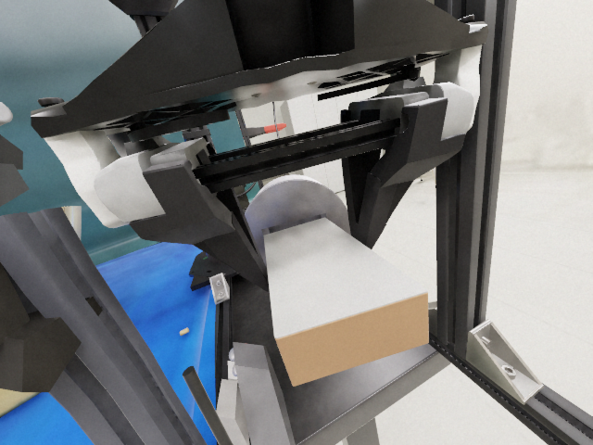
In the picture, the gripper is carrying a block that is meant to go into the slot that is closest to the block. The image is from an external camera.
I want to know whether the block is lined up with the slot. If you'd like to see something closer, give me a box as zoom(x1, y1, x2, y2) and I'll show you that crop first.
zoom(200, 150, 470, 420)
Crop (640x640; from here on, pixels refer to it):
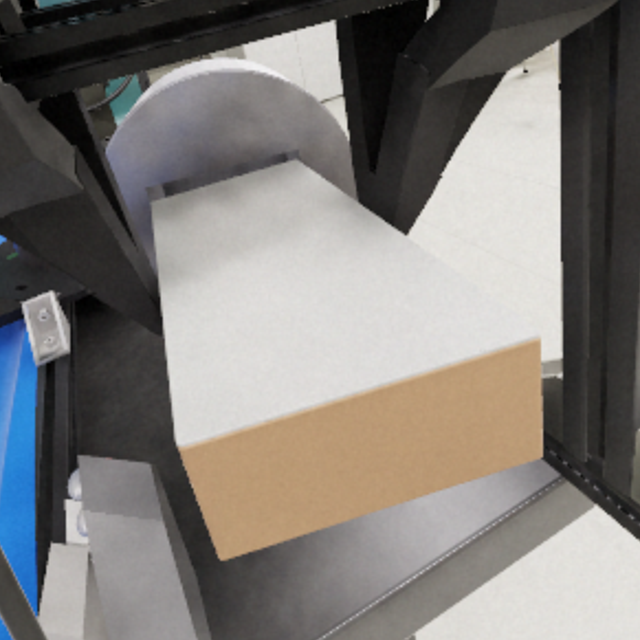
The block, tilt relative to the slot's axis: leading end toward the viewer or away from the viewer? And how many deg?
away, 1 deg
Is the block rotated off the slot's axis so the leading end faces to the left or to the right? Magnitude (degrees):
left, 7 deg
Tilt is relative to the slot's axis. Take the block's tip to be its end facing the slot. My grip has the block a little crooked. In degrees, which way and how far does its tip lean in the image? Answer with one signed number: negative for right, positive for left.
7°
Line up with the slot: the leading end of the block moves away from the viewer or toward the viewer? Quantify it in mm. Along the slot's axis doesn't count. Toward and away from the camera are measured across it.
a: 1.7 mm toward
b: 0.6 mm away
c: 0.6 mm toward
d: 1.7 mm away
a
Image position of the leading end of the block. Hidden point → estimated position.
[233, 211]
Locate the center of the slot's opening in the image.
[230, 202]
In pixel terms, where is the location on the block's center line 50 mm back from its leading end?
[266, 273]
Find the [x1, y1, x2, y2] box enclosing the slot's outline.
[145, 149, 311, 253]
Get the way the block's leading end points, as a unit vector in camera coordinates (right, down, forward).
[-0.19, -0.28, 0.94]
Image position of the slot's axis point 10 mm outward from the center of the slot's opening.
[232, 212]
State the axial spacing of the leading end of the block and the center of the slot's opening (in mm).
5.7 mm
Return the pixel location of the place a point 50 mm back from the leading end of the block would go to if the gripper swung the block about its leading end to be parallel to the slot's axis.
[246, 280]
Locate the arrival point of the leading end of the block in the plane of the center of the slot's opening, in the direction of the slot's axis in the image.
[231, 206]
